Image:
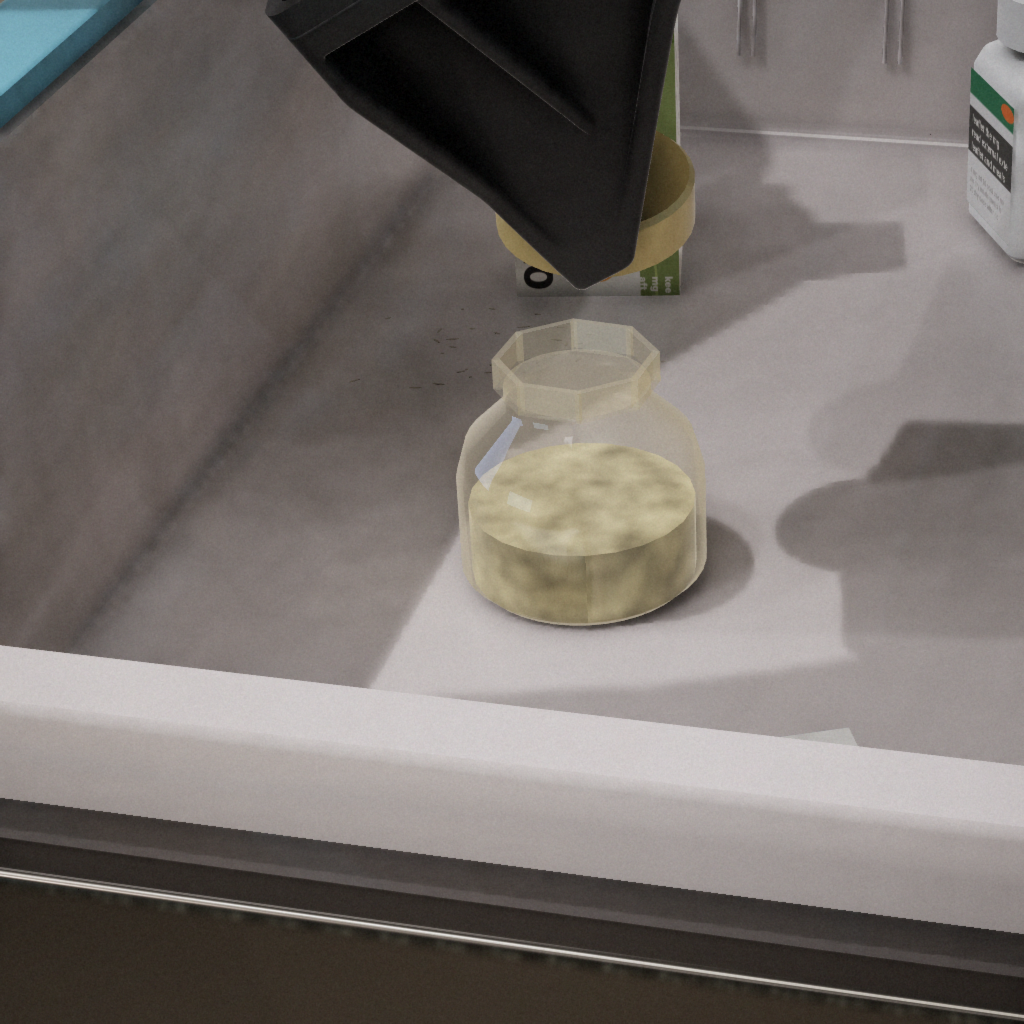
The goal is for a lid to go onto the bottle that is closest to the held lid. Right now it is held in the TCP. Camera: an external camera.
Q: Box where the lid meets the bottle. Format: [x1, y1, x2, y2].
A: [370, 70, 750, 450]
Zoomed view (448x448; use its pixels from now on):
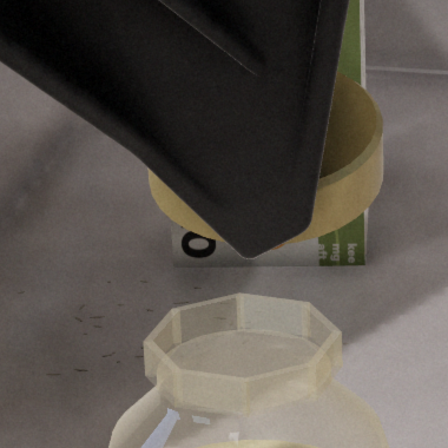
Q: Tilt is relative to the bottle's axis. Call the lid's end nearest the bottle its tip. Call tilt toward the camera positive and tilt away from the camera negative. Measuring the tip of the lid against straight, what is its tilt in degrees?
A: -12°
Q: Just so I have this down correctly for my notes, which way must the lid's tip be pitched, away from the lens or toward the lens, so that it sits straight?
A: Toward
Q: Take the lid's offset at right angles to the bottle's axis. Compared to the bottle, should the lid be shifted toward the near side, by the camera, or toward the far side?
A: Toward the near side, 7.2 mm.
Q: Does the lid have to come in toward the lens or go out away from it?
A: in
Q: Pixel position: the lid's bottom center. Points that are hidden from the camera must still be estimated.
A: [266, 173]
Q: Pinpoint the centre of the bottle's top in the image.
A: [242, 336]
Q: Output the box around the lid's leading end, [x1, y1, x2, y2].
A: [149, 105, 383, 245]
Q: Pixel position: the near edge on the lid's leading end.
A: [269, 245]
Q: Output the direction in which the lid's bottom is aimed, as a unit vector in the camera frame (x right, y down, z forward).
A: [0.05, 0.74, 0.67]
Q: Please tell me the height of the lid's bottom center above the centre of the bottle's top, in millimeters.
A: 24.9
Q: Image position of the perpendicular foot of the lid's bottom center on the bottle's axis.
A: [236, 194]
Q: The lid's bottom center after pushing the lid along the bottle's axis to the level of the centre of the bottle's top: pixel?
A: [271, 315]
